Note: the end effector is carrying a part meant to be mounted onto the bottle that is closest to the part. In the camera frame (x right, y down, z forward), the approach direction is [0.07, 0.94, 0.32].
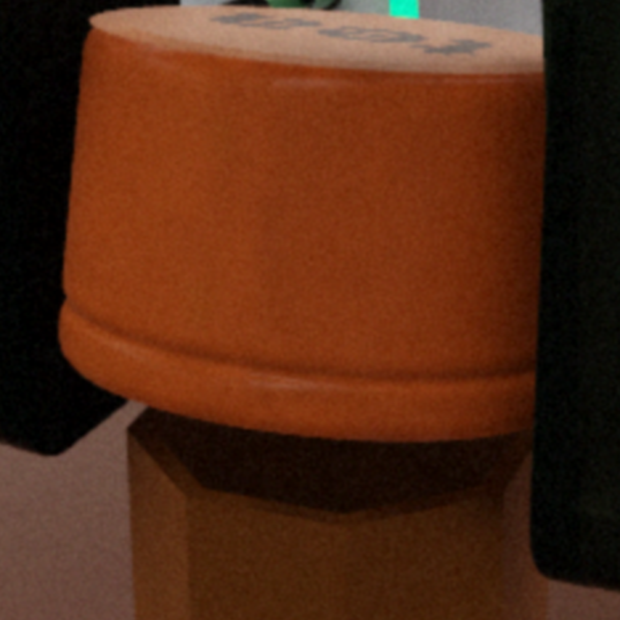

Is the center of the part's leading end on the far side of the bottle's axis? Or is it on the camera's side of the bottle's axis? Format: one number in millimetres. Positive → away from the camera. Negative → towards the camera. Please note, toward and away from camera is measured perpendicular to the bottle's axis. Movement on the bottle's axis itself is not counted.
-2.3

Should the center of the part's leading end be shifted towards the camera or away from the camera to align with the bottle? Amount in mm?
2.3 mm away

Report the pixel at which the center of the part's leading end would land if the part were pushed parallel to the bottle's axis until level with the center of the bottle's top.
(315,442)

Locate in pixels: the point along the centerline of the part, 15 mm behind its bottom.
(333,131)

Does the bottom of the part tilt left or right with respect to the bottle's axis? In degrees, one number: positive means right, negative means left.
-6

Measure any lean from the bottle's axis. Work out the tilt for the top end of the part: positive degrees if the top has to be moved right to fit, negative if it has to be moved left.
-6°

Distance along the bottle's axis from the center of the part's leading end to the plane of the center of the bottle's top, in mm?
4.5 mm

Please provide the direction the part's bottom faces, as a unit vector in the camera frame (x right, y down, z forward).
[-0.06, 0.99, 0.15]

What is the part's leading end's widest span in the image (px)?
522

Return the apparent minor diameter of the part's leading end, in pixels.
125

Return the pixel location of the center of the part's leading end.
(313,374)

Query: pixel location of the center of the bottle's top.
(335,425)

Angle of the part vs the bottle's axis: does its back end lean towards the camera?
no

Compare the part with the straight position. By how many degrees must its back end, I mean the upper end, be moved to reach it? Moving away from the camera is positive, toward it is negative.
-11°

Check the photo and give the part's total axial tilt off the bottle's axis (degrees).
13
